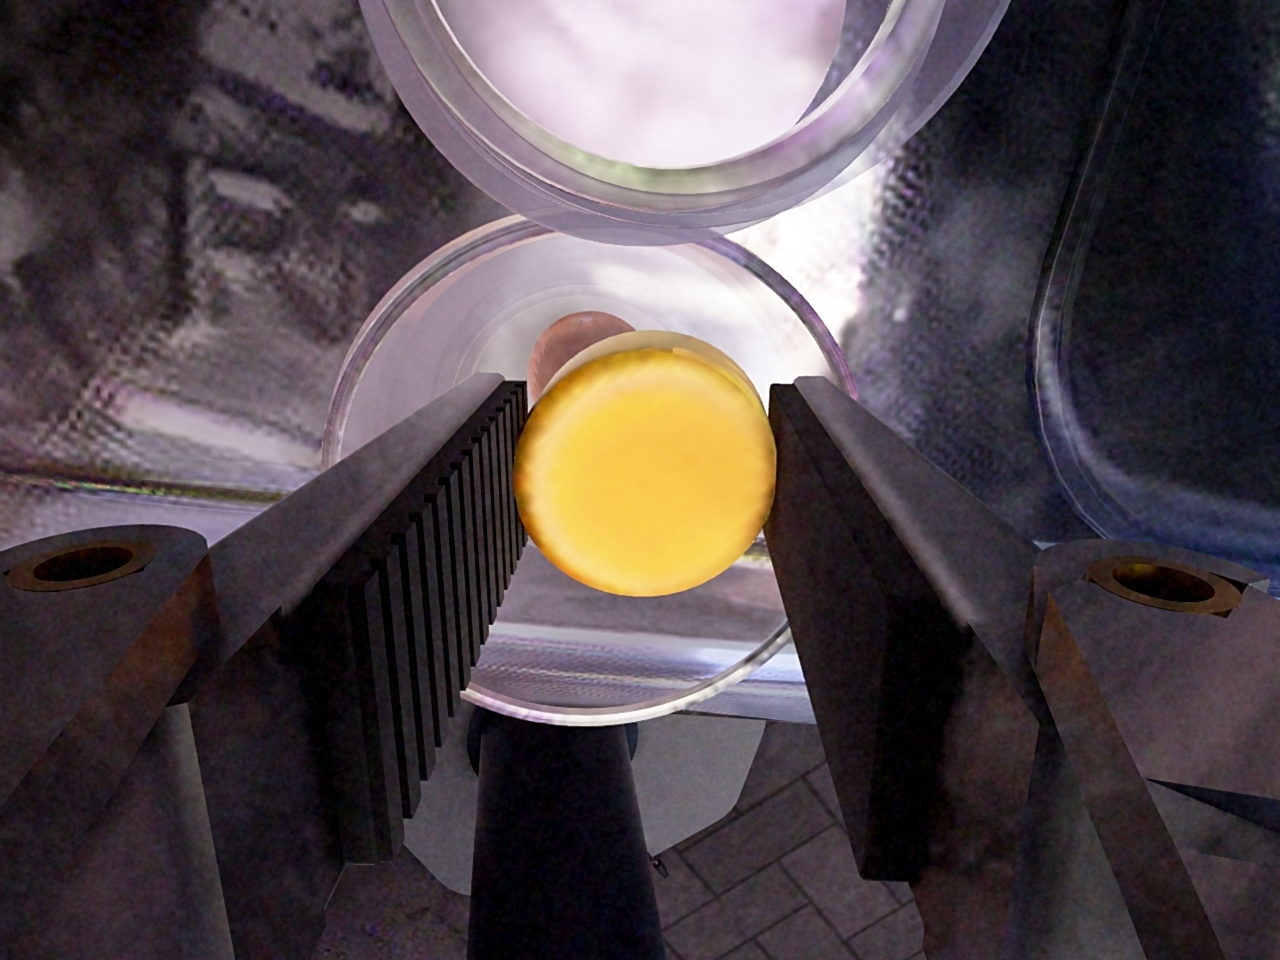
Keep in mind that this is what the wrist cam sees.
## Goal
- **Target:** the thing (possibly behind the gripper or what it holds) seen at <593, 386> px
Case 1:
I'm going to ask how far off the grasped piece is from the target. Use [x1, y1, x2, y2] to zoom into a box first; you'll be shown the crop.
[420, 260, 850, 690]
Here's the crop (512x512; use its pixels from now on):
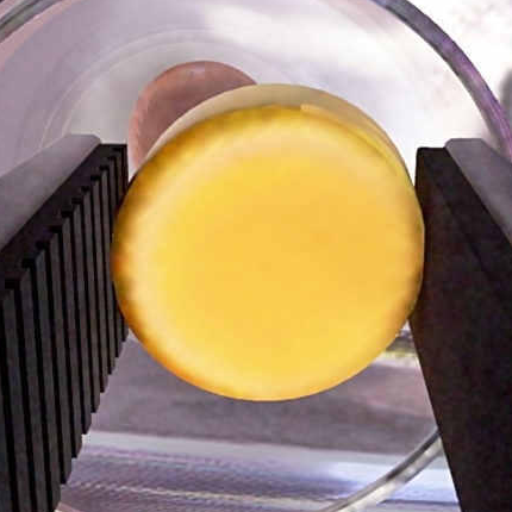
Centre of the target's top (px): (206, 150)
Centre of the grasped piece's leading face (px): (270, 222)
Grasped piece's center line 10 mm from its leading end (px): (269, 252)
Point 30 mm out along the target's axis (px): (225, 206)
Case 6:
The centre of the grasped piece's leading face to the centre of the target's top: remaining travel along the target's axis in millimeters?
Unclear from nearly end-on: about 37 to 54 mm. A side view would settle it.
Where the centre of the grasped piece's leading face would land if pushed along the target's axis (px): (228, 131)
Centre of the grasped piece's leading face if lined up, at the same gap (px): (240, 247)
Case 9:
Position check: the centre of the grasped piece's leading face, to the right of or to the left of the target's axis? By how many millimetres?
Right, 3 mm
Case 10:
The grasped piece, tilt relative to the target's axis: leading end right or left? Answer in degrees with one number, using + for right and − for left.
8
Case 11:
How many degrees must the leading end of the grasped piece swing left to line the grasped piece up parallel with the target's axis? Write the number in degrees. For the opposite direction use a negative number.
8
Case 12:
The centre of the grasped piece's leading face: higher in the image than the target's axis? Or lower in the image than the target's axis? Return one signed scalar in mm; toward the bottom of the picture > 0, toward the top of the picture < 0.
-3
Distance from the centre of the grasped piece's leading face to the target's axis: 4 mm
